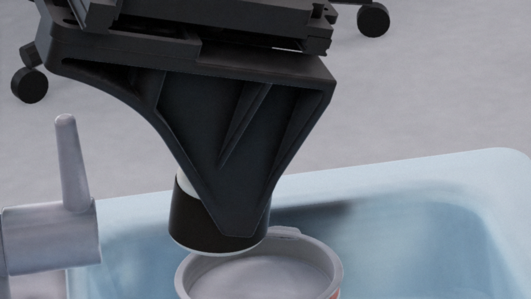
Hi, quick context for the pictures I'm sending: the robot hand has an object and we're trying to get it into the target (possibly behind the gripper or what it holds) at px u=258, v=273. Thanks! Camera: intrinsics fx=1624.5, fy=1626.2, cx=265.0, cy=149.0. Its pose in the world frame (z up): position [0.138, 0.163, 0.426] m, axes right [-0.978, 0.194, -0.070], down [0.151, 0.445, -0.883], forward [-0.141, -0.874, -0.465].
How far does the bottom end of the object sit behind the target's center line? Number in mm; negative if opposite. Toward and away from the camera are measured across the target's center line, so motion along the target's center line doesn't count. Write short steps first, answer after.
Bottom at (216, 238), target at (258, 273)
Gap along the axis ≈ 25.7 mm
Pushed straight in, it lands at (221, 295)
Its miss has a component of 17.9 px toward the viewer
Scale that way ≈ 1.38 px/mm
Offset = 17.9 / 1.38 = 13.0 mm
Final answer: -13.0

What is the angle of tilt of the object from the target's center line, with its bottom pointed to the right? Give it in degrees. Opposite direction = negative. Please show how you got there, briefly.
Bottom at (216, 238)
10 mm back along its center line: (218, 216)
If it were straight, that would be at (214, 215)
The difference has a component of 4.6 px to the right
At about 2.66 px/mm, that's 4.6 / 2.66 = 1.7 mm
Its top leans asin(1.7 / 10) = 10° that way, so its bottom points to the left
Final answer: -10

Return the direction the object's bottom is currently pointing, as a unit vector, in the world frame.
[0.16, -0.10, -0.98]

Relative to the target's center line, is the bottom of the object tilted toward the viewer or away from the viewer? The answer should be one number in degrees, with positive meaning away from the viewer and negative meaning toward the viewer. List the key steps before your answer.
Bottom at (216, 238)
10 mm back along its center line: (218, 216)
If it were straight, that would be at (214, 215)
The difference has a component of 1.0 px toward the viewer
At about 1.33 px/mm, that's 1.0 / 1.33 = 0.8 mm
Its top leans asin(0.8 / 10) = 5° that way, so its bottom points away from the viewer
Final answer: 5

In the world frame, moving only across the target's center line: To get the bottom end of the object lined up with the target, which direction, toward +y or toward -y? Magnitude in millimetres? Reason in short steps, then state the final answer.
Move to the right ≈ 15.0 mm, along [-0.99, 0.13, 0.00]
Move away from the viewer ≈ 13.0 mm, along [-0.13, -0.99, 0.00]
y: 15.0 × 0.13 + 13.0 × -0.99 = -10.9 mm
Final answer: -y, 10.9 mm

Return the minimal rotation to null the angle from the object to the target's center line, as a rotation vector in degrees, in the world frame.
[6, 9, 0]
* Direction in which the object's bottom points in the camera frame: [-0.11, 0.85, 0.52]
